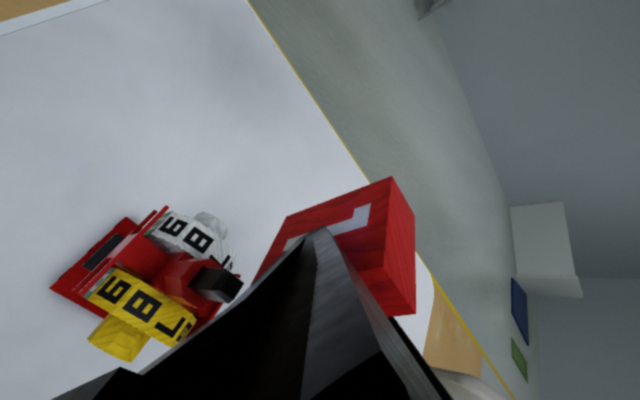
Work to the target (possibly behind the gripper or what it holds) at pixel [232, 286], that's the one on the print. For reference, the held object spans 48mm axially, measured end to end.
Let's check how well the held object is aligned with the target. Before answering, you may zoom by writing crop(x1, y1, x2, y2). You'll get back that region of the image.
crop(190, 150, 370, 330)
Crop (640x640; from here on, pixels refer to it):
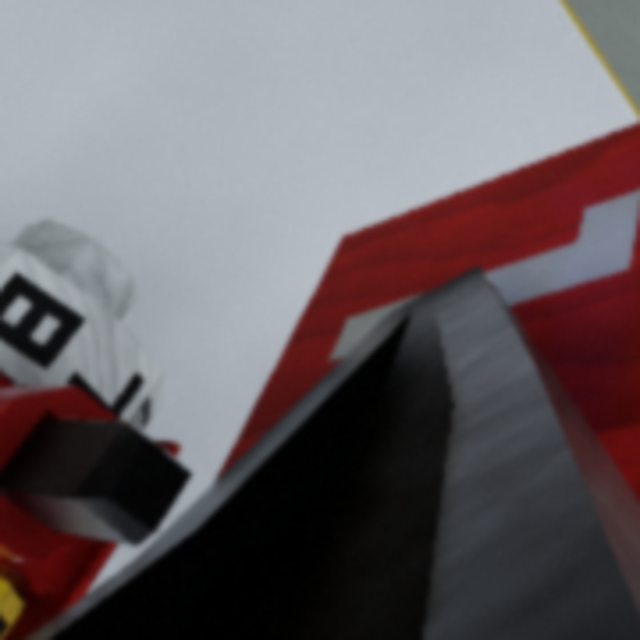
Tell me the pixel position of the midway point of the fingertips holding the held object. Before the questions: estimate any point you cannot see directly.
[512, 359]
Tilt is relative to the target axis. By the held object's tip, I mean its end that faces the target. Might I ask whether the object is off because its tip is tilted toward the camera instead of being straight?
Yes
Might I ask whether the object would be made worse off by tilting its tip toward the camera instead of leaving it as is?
Yes
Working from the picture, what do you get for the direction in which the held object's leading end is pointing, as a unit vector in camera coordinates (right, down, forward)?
[-0.80, 0.32, 0.50]
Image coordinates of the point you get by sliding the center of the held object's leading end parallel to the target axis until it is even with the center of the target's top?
[155, 414]
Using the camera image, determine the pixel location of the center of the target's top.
[152, 485]
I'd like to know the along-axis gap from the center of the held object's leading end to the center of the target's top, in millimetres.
37.6
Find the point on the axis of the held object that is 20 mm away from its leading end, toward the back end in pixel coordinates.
[483, 376]
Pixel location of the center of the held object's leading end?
[331, 417]
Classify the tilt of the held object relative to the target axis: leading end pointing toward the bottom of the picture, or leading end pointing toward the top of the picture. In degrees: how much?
13 degrees down
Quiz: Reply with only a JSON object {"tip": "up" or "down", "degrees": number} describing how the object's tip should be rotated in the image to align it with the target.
{"tip": "up", "degrees": 13}
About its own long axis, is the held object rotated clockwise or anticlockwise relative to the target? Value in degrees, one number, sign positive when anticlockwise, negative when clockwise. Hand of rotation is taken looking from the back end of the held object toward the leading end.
1
